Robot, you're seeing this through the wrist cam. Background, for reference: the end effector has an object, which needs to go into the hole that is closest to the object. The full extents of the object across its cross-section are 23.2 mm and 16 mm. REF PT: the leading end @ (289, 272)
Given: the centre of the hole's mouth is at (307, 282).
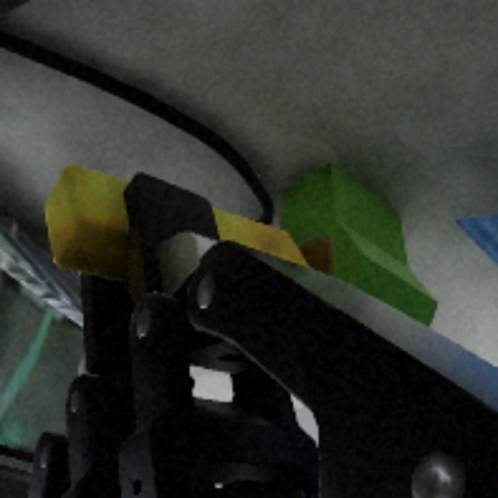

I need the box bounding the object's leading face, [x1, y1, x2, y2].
[261, 230, 321, 316]

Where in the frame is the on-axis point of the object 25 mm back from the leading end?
(225, 256)

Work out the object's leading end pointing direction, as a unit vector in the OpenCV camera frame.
[0.78, 0.23, 0.59]

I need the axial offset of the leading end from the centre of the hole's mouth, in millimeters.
9.3

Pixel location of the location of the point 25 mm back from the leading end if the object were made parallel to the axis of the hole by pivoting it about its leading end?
(226, 239)

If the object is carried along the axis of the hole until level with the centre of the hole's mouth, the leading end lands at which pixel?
(310, 283)

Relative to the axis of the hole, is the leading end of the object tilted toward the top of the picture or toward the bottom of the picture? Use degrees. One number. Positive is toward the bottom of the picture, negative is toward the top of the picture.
-10.0

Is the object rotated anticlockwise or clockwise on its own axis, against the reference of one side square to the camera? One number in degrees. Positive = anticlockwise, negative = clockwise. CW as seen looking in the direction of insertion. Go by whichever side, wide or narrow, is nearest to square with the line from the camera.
-34.8

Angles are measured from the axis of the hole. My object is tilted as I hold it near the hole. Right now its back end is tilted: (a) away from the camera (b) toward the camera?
b

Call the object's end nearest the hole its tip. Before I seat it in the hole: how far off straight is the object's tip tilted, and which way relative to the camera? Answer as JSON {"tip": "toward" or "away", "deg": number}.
{"tip": "away", "deg": 5.9}

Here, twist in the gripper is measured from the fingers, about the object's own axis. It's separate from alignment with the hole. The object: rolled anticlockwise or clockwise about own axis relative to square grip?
Anticlockwise

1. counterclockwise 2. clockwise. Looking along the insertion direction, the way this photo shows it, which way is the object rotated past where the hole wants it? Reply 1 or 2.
1

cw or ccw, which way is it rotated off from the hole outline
ccw
